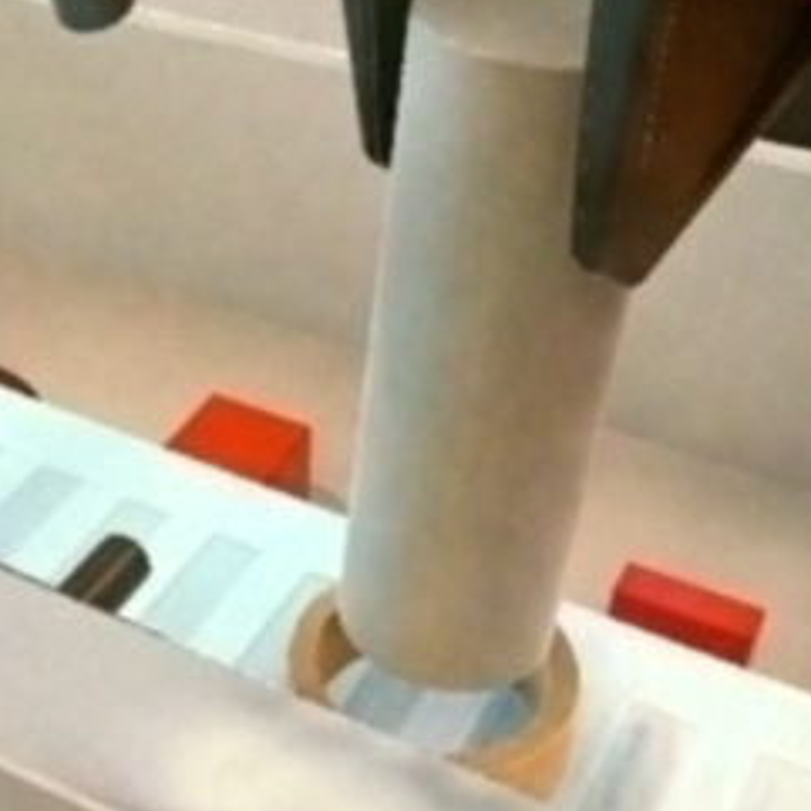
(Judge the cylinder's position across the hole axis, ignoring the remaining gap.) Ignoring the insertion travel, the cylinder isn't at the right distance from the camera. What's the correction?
Bring it closer to the camera.

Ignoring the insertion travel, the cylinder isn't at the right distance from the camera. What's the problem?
It's too far from the camera.

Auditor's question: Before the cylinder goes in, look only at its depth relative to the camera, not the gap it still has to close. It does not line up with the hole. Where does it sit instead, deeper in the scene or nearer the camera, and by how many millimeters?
Deeper in the scene, 1.5 mm

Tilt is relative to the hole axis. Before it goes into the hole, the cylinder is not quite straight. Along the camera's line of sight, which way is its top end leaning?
Away from the camera

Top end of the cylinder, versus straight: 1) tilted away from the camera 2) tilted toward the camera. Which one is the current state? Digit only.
1

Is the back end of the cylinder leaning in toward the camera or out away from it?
away

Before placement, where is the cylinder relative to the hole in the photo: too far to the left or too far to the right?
It's too far to the right.

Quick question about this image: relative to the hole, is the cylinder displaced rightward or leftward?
It's displaced rightward.

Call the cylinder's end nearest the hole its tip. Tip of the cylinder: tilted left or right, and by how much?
Left by 3.2°

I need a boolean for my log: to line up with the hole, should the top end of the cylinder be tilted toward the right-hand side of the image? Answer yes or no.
no

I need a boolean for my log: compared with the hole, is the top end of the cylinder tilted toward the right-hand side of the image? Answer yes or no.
yes
